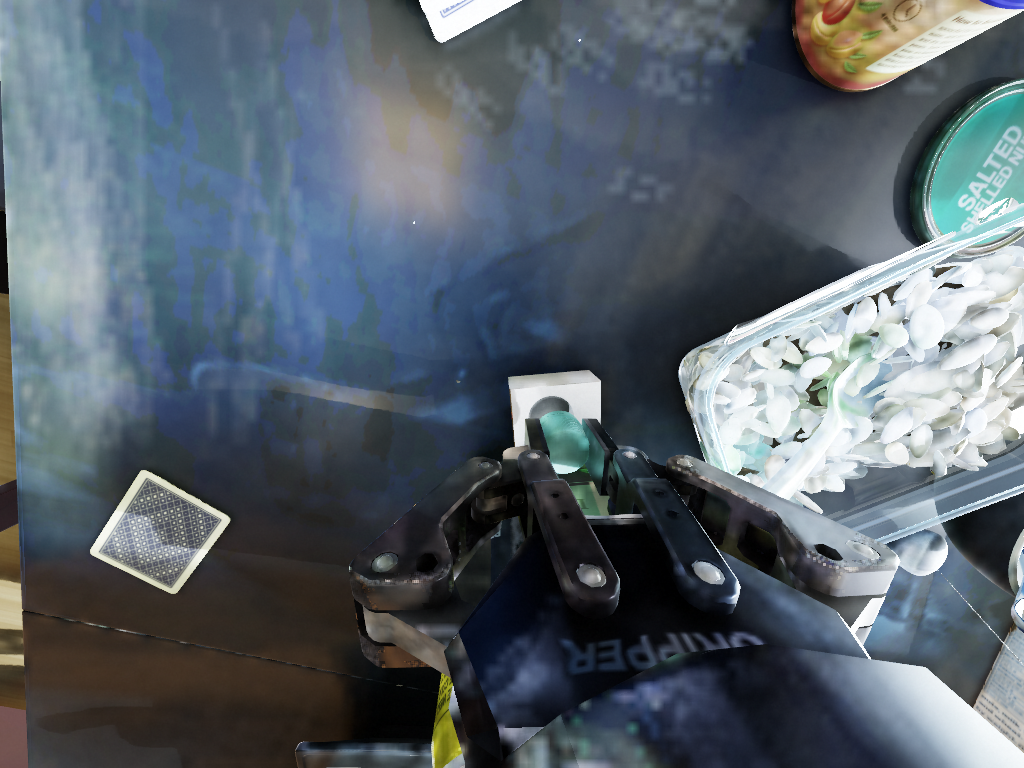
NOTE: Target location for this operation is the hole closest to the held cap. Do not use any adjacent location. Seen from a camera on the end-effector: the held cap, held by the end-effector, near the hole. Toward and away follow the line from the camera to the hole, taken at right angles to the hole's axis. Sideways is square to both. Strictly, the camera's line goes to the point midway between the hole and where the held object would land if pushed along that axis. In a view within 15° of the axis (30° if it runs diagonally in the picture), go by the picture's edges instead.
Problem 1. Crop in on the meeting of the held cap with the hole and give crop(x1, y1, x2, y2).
crop(490, 370, 590, 470)
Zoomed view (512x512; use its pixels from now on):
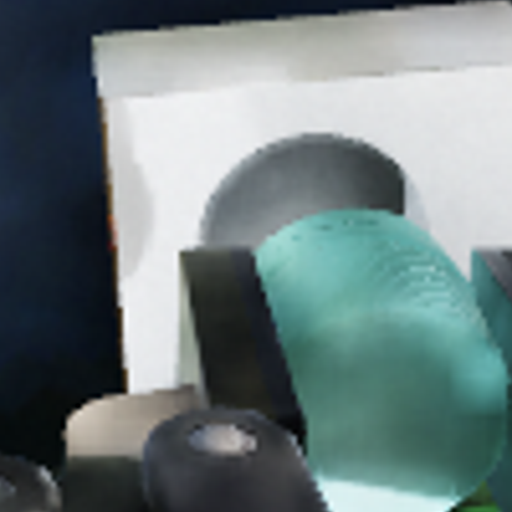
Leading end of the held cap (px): x=346, y=313
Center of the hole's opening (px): x=312, y=243
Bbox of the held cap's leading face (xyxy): [228, 207, 463, 414]
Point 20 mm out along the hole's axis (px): x=343, y=318
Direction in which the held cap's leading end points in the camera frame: [-0.04, -0.37, 0.93]
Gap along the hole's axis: 16.2 mm
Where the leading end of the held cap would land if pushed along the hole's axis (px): x=321, y=253
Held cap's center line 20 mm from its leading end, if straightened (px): x=383, y=404
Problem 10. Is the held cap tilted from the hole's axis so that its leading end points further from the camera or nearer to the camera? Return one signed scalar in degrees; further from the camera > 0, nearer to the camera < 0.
-5
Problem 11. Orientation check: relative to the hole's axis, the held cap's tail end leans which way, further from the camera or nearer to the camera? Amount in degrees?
Further, 5°
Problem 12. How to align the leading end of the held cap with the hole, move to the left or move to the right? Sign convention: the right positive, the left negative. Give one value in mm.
-0.4
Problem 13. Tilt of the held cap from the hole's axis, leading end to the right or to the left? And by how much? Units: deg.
Right, 2°
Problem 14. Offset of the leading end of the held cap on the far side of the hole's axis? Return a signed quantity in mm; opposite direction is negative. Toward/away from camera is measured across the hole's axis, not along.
1.6
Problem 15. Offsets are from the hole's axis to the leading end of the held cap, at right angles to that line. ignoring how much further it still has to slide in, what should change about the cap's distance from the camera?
make it closer
